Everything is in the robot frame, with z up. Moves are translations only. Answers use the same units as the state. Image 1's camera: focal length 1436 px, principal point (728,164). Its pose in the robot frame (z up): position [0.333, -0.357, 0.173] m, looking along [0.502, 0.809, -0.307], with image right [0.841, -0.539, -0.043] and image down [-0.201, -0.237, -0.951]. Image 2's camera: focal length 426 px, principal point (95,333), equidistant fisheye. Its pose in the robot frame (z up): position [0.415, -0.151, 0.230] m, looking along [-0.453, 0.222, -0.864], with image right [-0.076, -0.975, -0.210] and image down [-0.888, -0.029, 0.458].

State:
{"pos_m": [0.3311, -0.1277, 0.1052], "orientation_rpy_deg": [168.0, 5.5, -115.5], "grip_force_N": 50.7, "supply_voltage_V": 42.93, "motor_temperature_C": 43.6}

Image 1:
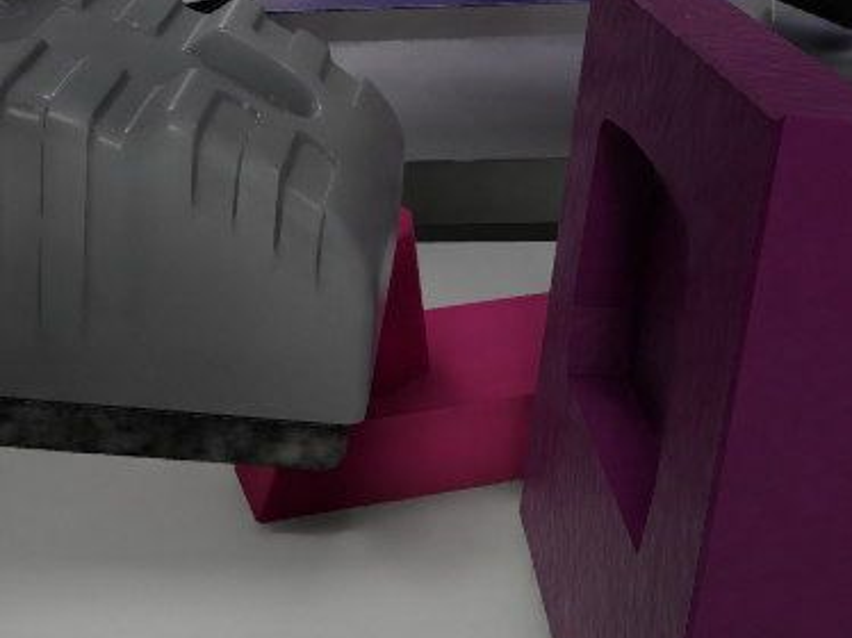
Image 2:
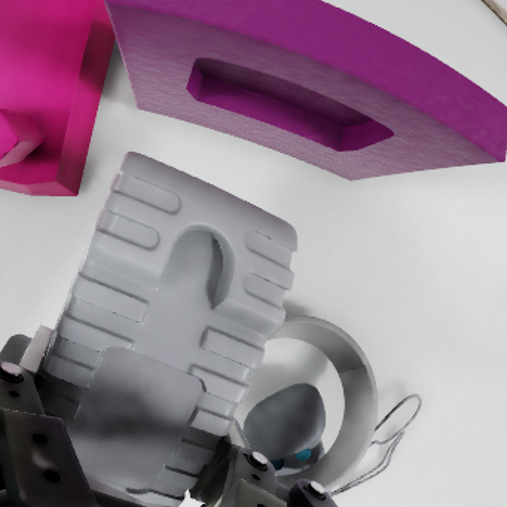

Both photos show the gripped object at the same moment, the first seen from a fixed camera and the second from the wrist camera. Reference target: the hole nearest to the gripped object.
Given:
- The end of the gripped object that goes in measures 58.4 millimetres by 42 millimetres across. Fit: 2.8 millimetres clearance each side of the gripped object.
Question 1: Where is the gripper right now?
[0.3311, -0.1277, 0.1052]
